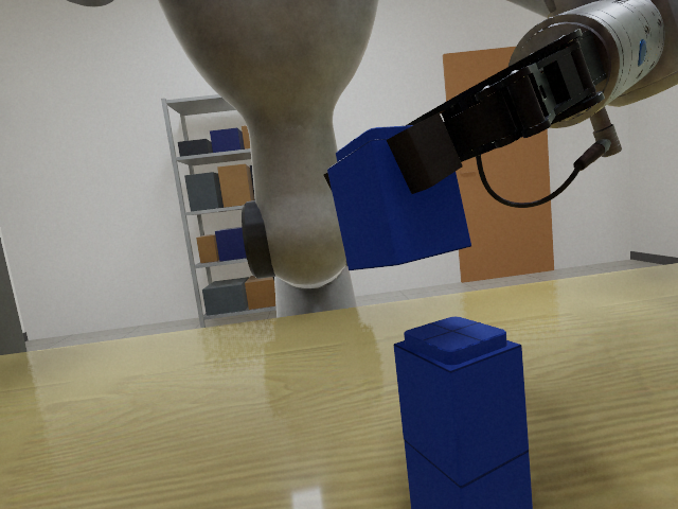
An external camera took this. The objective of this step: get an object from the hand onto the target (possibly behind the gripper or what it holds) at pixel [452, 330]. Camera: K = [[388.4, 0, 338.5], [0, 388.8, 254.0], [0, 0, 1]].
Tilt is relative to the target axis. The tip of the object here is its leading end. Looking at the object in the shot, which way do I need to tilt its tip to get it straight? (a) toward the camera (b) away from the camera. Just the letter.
b
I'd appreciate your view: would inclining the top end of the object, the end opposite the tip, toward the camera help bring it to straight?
Yes
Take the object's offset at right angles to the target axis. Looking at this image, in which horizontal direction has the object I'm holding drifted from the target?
To the left.
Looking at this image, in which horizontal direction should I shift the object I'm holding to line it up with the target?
To the right.
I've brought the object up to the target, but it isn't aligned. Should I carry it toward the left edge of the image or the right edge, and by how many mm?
The right edge, 13.3 mm
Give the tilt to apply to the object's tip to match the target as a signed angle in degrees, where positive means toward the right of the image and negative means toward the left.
-7°
